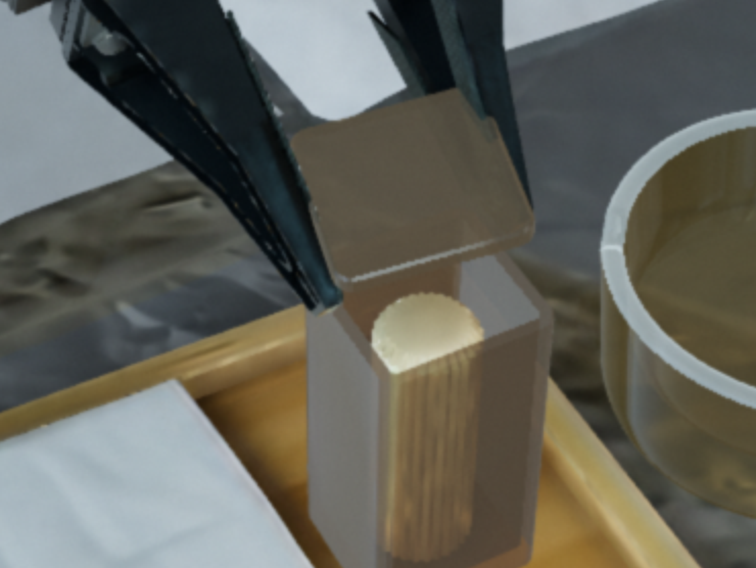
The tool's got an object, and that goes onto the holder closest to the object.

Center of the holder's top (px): (428, 292)
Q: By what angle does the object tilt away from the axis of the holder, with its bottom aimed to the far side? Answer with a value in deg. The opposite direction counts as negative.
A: +9
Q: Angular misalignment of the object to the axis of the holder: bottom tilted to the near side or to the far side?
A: Far side
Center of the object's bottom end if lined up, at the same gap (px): (432, 185)
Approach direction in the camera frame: [-0.01, 0.72, 0.69]
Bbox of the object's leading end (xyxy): [285, 92, 541, 297]
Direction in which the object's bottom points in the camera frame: [0.08, 0.60, 0.79]
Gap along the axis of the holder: 28.9 mm
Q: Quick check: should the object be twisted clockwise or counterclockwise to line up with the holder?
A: counterclockwise
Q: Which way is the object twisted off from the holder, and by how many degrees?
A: Clockwise, 12°
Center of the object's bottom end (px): (410, 191)
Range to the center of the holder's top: 45.3 cm
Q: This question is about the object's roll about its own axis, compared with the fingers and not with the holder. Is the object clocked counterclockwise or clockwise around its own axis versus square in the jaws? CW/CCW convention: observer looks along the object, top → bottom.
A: Clockwise
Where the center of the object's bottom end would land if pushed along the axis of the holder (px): (407, 298)
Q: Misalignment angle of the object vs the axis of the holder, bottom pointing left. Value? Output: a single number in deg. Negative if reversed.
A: -5
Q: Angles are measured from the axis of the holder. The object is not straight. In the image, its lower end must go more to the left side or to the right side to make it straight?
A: left
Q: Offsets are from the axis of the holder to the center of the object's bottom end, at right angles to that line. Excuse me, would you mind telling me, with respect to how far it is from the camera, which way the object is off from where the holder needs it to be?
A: Too near the camera
